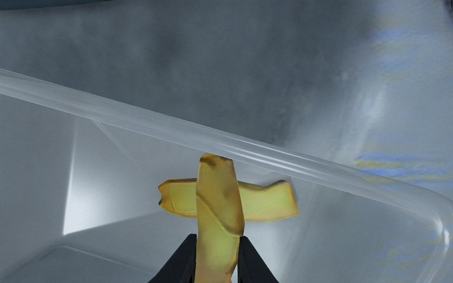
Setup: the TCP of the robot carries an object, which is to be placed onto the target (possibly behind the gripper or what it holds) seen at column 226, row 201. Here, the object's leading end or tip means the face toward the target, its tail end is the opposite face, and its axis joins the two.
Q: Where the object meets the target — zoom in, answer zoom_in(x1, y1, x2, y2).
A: zoom_in(110, 33, 360, 283)
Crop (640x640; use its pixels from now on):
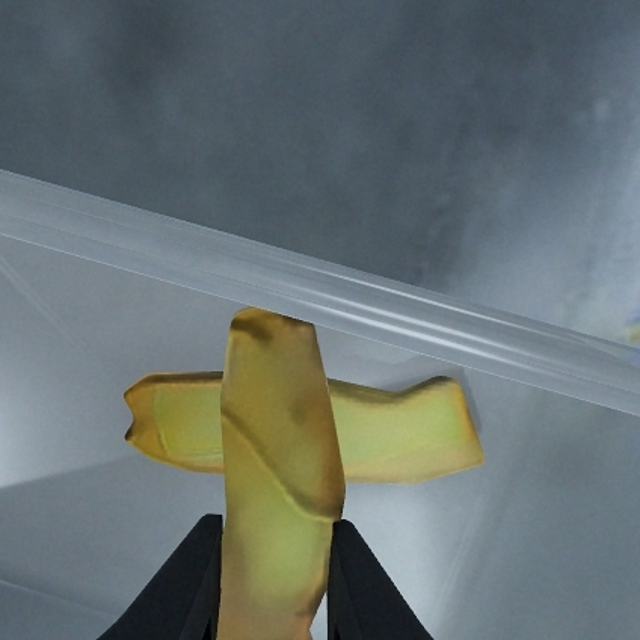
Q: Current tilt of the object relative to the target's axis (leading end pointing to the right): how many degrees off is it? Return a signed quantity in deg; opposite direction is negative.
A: -7
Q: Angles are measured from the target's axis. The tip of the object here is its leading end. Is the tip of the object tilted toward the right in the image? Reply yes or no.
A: no
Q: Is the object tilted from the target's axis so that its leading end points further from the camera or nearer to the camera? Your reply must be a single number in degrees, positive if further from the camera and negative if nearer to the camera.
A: -6
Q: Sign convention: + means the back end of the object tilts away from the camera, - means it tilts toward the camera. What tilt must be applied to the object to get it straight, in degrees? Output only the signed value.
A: -6
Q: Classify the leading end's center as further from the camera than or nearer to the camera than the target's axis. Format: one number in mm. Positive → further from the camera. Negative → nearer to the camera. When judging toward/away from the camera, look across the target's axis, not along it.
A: 1.9
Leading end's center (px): (277, 529)
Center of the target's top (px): (299, 432)
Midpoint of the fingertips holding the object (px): (276, 547)
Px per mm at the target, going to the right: 4.8
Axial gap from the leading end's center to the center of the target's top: 30.3 mm
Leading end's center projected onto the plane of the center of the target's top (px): (296, 439)
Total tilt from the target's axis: 9°
